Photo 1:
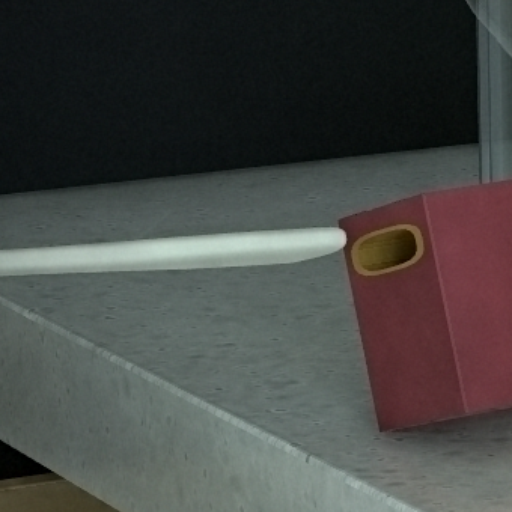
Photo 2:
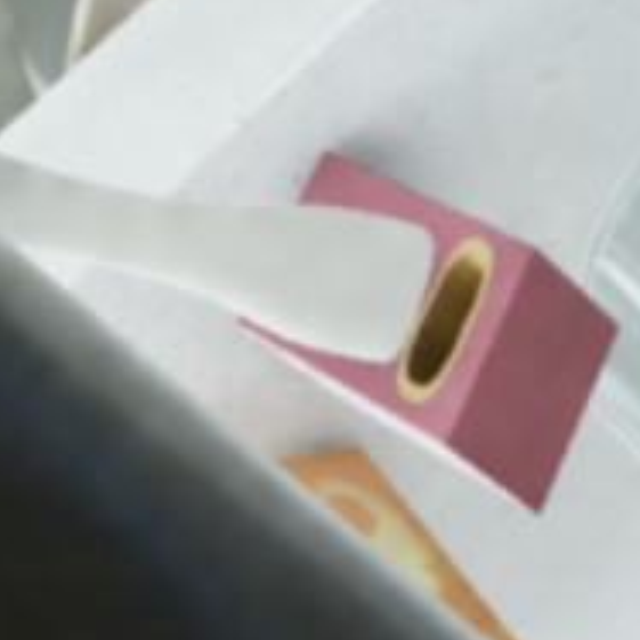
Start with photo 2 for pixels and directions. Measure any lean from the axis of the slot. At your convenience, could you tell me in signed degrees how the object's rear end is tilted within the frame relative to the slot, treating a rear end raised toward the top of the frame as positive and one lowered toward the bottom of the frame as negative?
-14°
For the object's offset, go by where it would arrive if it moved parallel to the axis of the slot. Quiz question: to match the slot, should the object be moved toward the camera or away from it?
Away from it
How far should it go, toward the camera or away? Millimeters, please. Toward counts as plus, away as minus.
-3.6 mm
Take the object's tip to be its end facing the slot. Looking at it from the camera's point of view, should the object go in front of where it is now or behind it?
behind
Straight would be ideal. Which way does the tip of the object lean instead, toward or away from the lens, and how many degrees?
Away from the lens, 6°
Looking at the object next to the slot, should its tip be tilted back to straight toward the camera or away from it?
Its tip should be tilted back toward the camera.
